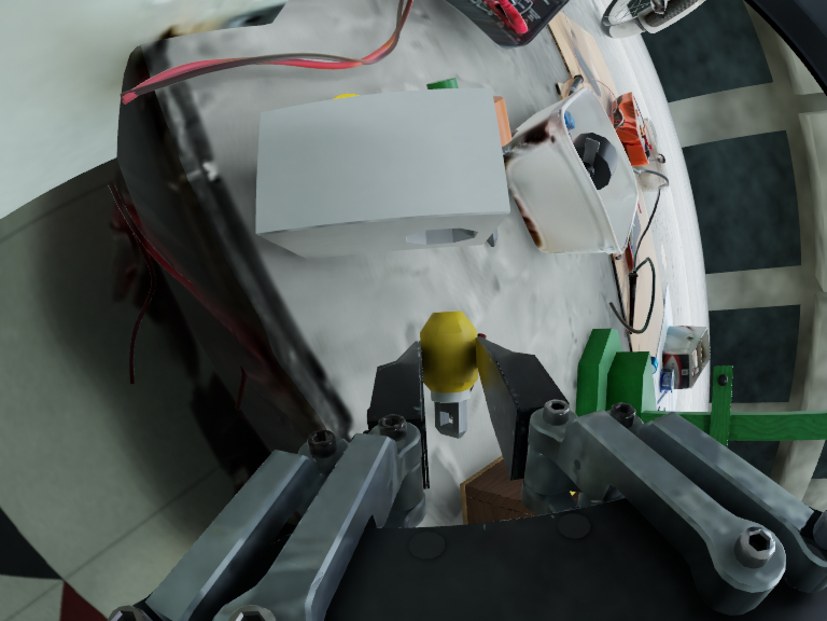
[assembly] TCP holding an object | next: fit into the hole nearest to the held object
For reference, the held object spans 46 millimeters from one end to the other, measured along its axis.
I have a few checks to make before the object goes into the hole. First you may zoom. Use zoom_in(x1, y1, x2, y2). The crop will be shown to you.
zoom_in(320, 180, 630, 490)
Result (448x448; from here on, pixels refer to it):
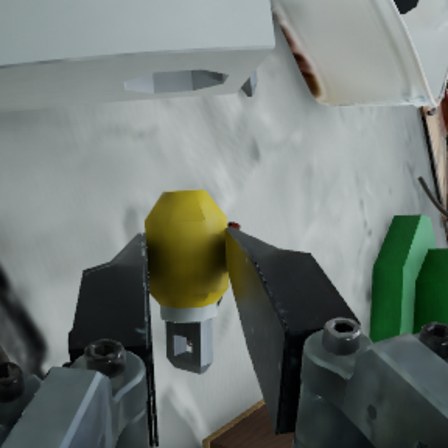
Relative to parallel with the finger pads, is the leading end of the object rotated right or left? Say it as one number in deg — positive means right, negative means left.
1
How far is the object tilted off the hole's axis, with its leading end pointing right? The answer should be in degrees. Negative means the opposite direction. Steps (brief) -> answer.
Leading end at (183, 190)
30 mm back along its center line: (188, 309)
If it were straight, that would be at (191, 309)
The difference has a component of 3.5 px left
At about 3.97 px/mm, that's 3.5 / 3.97 = 0.9 mm
Its back end leans asin(0.9 / 30) = 2° that way, so its leading end points right
=> 2
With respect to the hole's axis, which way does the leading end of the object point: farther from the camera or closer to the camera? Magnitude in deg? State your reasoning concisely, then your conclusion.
If it were straight, the object would be seen about 90° from end-on
It's seen about 91° from end-on
Its back end leans 91 - 90 = 1° farther from the camera, so its leading end points closer to the camera
=> closer, 1°
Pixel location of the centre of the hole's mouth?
(175, 82)
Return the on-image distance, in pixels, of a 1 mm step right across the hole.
4.0
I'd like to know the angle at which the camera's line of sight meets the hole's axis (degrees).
78°
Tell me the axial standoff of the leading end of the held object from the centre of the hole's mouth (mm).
26.5 mm
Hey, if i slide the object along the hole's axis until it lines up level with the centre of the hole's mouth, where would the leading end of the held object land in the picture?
(175, 84)
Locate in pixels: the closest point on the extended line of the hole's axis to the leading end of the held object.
(184, 190)
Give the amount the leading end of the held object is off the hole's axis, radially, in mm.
2.2 mm
